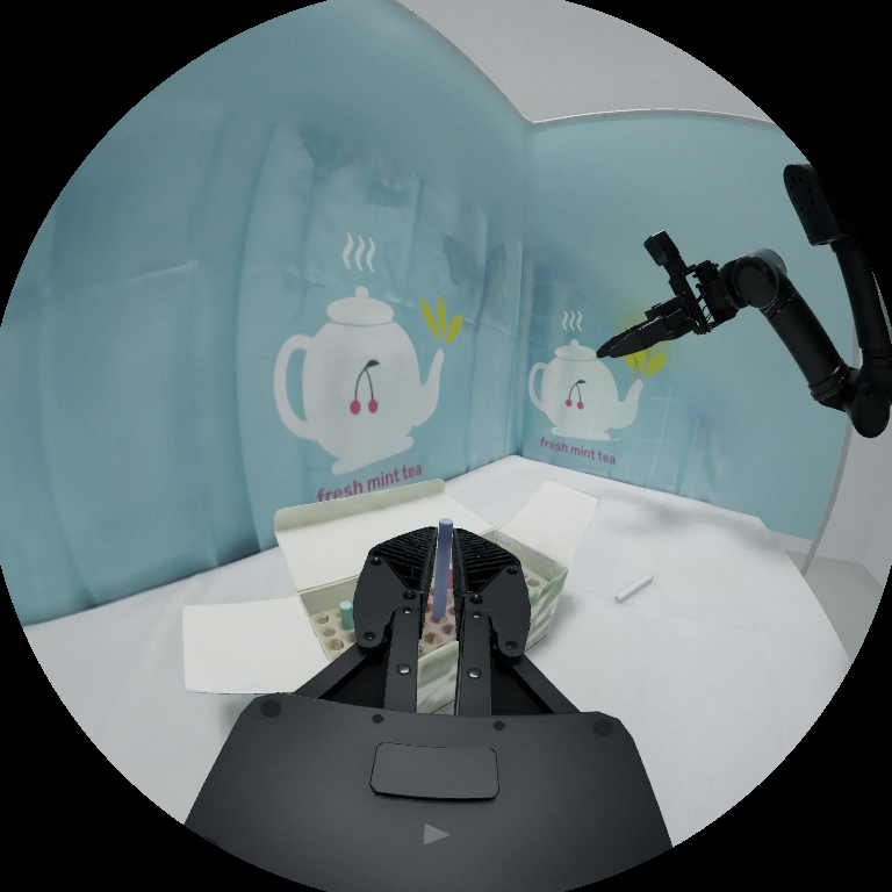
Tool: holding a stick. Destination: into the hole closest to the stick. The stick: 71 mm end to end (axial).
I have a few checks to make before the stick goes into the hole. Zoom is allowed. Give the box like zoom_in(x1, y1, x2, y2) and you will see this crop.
zoom_in(370, 540, 490, 660)
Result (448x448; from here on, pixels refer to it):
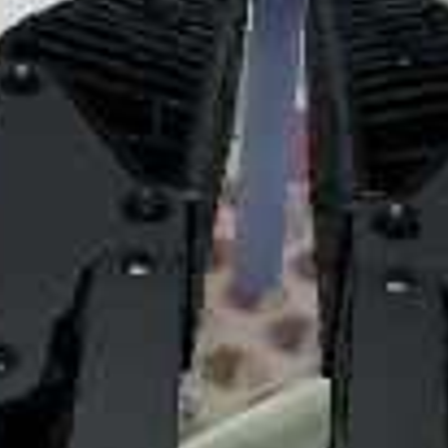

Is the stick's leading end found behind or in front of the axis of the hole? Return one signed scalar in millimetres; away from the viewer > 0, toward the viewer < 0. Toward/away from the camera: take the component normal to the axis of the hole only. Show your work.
Lower end at [255, 276], hole at [264, 295]
Gap along the axis ≈ 2.0 mm
Pushed straight in, it lands at [255, 284]
Its miss has a component of 10.4 px away from the viewer
Scale that way ≈ 3.89 px/mm
Offset = 10.4 / 3.89 = 2.7 mm
Answer: 2.7

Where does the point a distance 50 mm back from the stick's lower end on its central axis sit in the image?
[274, 44]

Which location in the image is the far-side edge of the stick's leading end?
[256, 261]

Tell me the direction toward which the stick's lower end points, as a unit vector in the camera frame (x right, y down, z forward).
[-0.07, 0.97, 0.22]

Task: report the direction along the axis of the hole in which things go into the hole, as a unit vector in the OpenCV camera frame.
[-0.06, 0.97, 0.25]

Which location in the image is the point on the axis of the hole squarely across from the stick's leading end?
[265, 288]
